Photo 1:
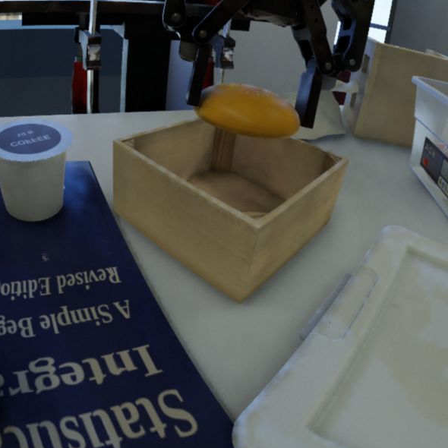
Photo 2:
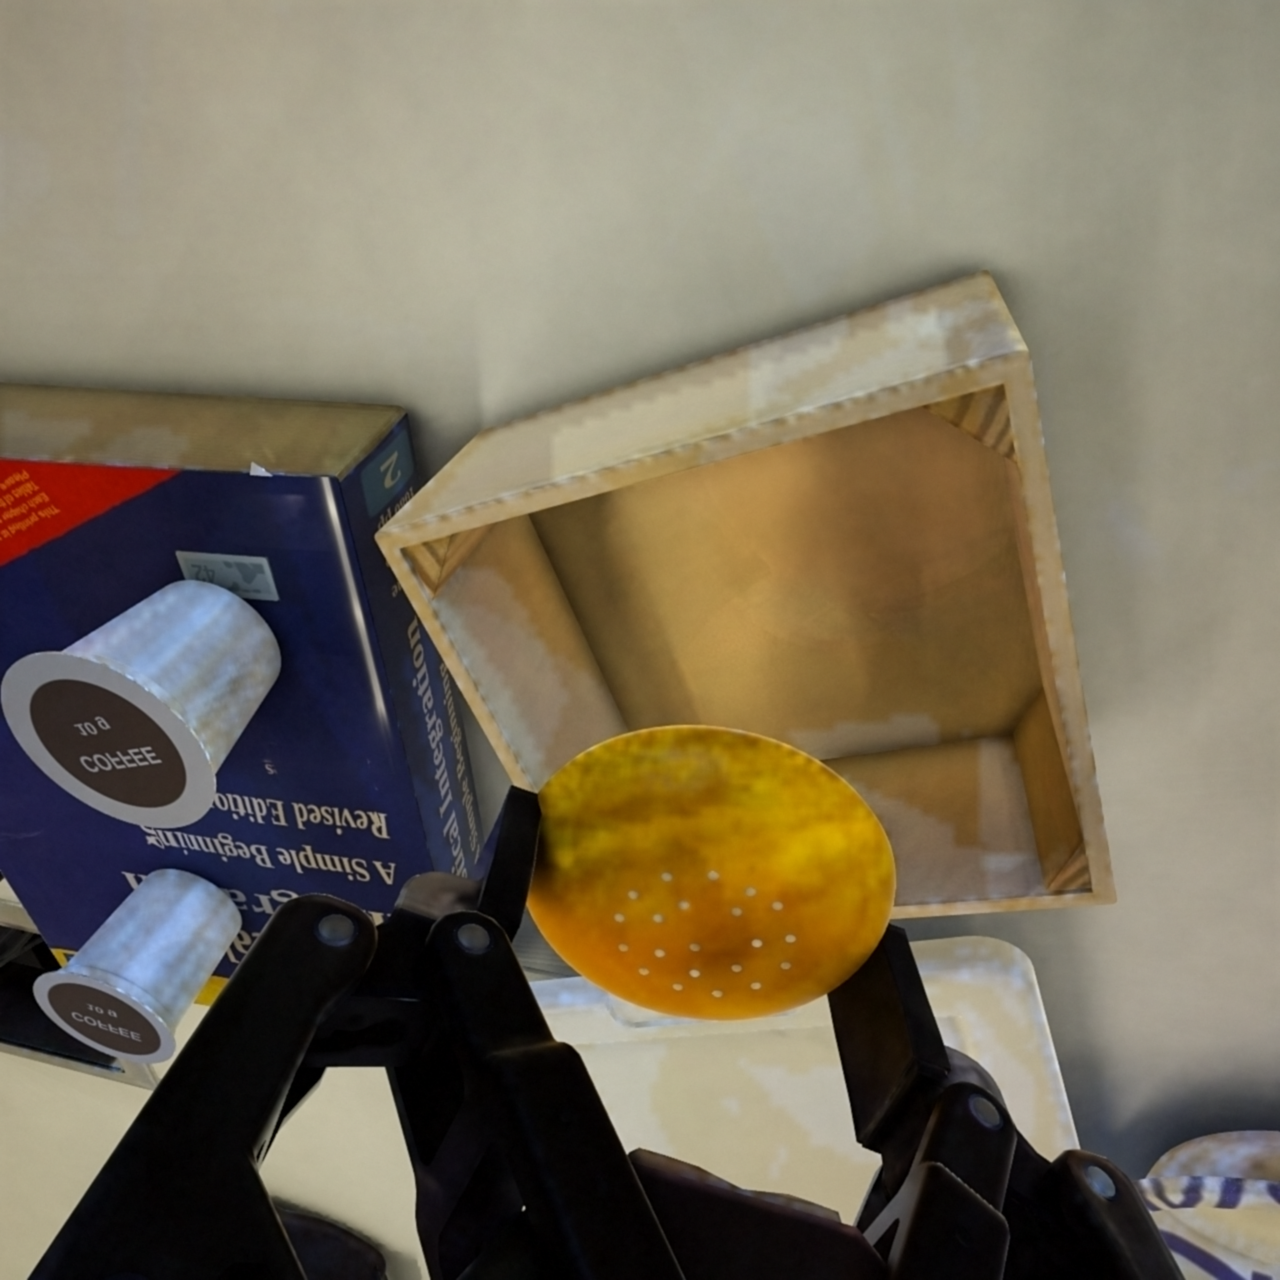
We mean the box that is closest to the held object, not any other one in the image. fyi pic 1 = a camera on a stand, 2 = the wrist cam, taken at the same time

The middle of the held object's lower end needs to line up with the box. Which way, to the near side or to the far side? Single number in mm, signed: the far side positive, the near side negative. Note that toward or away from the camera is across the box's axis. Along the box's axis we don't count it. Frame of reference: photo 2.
-12.4

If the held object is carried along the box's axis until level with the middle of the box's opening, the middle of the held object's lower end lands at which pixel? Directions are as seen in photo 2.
(725, 761)

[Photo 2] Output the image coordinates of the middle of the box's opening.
(756, 724)

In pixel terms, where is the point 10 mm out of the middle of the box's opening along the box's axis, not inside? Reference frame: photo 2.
(750, 754)

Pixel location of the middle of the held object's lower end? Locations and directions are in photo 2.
(703, 861)

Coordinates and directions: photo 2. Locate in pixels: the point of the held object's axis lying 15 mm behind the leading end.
(697, 921)

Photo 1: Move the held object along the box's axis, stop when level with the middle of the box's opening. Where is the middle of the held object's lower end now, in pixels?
(238, 159)

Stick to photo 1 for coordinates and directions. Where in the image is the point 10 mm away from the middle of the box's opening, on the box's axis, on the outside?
(239, 139)

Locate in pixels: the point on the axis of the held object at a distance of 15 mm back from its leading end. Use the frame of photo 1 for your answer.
(250, 98)

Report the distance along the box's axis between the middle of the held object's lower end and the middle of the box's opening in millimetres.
31.1 mm

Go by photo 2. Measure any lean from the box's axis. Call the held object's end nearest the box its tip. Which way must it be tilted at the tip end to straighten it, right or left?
right

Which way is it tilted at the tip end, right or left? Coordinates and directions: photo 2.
left

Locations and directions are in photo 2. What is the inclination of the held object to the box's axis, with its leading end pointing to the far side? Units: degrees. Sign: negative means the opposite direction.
1

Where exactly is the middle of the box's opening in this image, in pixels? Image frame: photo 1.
(237, 151)

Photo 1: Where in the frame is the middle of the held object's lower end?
(245, 119)

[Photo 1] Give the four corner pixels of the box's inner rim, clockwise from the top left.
(120, 141), (226, 111), (343, 158), (258, 222)

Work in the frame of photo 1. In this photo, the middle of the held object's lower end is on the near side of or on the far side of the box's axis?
Near side

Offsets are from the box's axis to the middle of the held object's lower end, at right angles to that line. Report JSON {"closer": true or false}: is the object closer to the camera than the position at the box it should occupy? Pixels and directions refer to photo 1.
{"closer": true}
